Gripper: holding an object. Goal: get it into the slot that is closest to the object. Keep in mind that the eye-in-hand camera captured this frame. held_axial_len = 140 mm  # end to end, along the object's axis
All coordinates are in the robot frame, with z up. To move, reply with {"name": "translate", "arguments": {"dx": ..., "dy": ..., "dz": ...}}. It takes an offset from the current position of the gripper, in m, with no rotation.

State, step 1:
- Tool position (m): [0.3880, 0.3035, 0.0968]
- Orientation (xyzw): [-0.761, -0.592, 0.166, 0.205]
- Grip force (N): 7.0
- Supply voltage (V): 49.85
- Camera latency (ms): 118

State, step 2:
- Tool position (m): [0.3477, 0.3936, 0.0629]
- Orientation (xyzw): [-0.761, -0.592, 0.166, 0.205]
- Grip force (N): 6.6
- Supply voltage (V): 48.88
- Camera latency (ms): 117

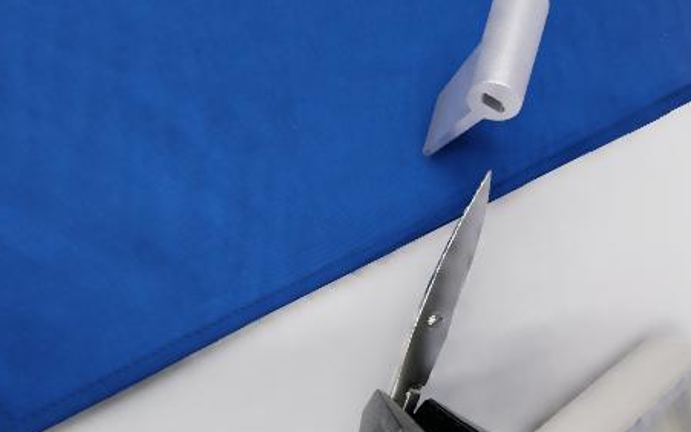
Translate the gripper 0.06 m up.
{"name": "translate", "arguments": {"dx": 0.0000, "dy": 0.0000, "dz": 0.0600}}
